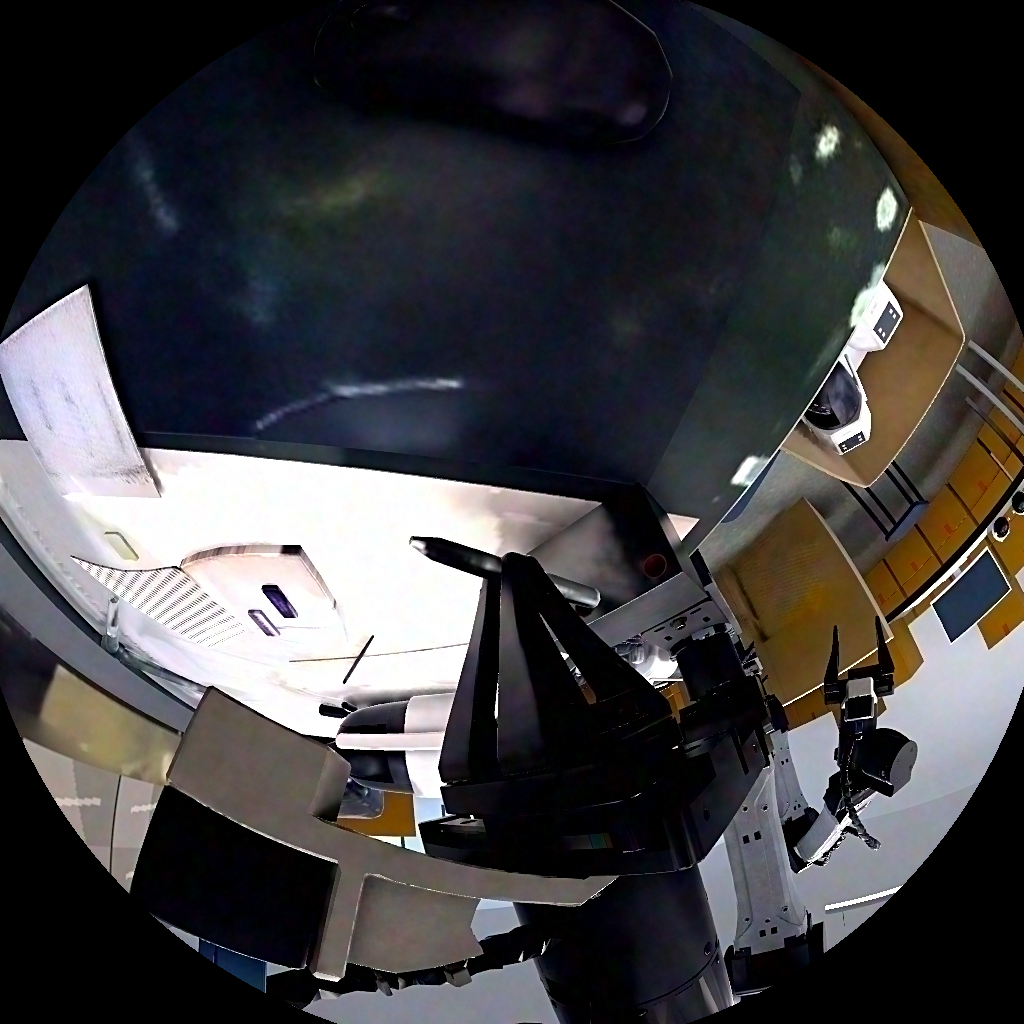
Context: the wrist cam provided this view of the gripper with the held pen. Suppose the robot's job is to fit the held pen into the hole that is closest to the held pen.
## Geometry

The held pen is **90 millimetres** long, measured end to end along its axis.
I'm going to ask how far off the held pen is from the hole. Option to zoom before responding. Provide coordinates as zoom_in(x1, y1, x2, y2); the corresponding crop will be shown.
zoom_in(530, 540, 630, 640)
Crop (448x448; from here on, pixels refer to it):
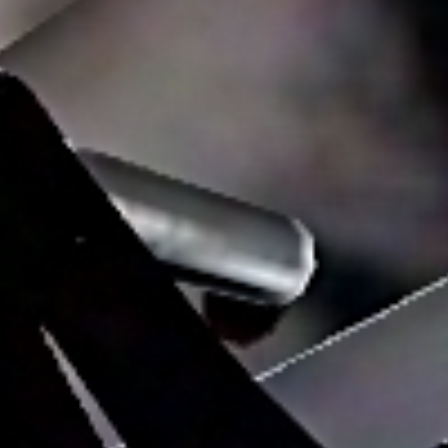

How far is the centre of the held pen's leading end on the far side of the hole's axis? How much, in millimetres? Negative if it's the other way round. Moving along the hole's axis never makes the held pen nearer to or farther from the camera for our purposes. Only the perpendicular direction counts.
-6

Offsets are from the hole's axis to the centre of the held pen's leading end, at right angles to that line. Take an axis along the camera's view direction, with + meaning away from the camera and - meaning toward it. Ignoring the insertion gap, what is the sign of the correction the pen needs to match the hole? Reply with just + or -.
+

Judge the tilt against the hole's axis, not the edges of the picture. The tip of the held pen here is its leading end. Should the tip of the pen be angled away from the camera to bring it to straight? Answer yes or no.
yes

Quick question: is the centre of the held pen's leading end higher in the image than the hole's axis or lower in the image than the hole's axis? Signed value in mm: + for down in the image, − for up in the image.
-5

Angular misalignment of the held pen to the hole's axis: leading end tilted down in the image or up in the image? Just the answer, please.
up
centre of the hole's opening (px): [245, 295]
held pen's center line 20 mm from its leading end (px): [148, 223]
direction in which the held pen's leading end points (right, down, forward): [0.76, 0.34, 0.55]
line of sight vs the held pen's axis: 40 degrees
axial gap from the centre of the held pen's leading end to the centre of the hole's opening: 5 mm
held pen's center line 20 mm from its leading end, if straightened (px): [167, 204]
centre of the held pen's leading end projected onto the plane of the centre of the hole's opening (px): [304, 275]
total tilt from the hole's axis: 8 degrees
